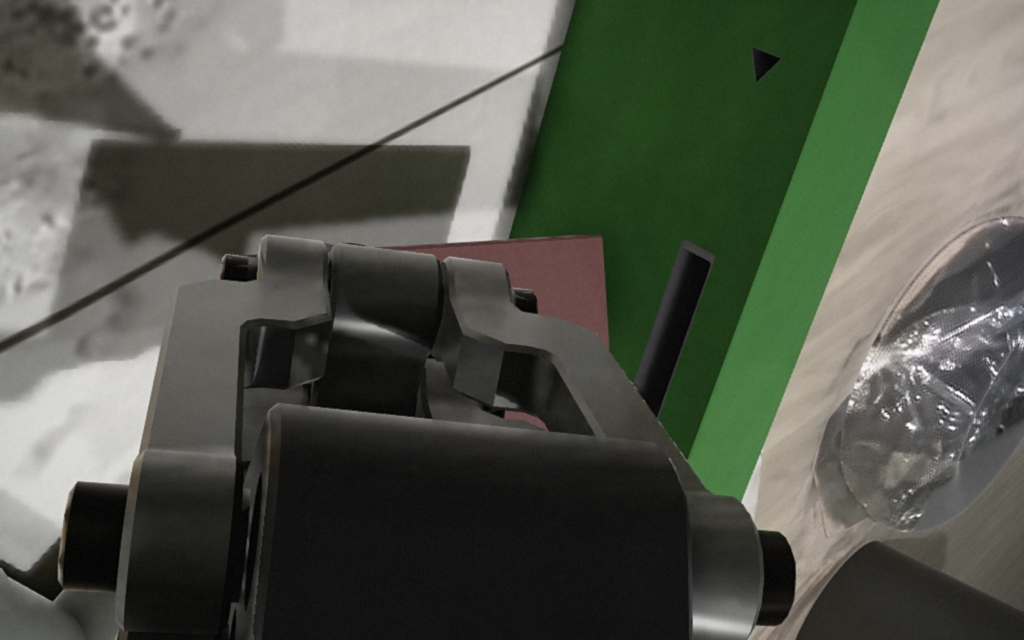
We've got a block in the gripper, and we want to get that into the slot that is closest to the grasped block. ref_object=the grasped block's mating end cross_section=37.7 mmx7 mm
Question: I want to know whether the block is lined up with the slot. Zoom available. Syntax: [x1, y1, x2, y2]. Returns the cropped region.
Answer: [520, 90, 890, 460]
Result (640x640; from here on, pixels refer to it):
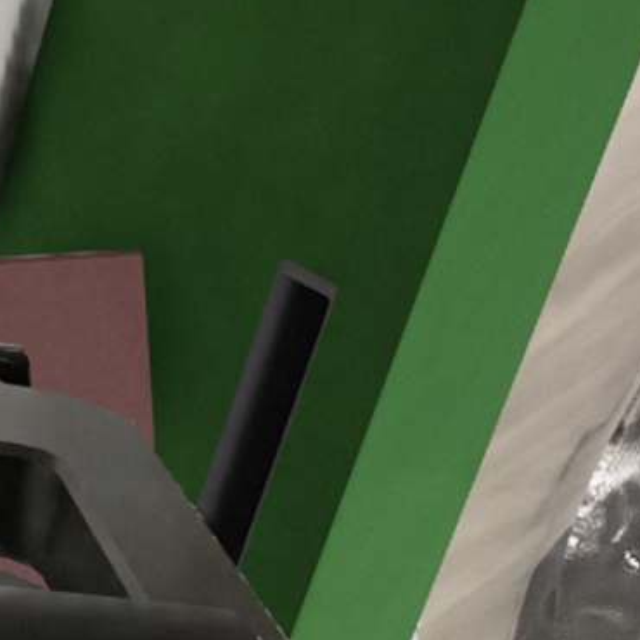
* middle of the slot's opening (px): (254, 432)
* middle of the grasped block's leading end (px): (130, 407)
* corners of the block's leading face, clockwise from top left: (96, 250), (145, 249), (163, 565), (115, 561)
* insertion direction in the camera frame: [0.66, -0.12, 0.74]
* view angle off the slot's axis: 35°
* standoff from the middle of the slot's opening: 15.8 mm
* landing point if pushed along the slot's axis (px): (211, 391)
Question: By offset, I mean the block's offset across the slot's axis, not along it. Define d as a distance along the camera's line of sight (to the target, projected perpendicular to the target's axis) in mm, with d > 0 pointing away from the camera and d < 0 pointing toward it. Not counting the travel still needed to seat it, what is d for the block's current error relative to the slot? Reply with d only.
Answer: 4.9
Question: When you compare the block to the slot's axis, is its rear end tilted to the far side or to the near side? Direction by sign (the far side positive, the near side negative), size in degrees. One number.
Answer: 0
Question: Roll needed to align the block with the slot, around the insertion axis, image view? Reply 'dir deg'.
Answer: cw 25
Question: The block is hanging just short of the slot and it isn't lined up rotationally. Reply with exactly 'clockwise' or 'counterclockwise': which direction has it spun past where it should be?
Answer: counterclockwise
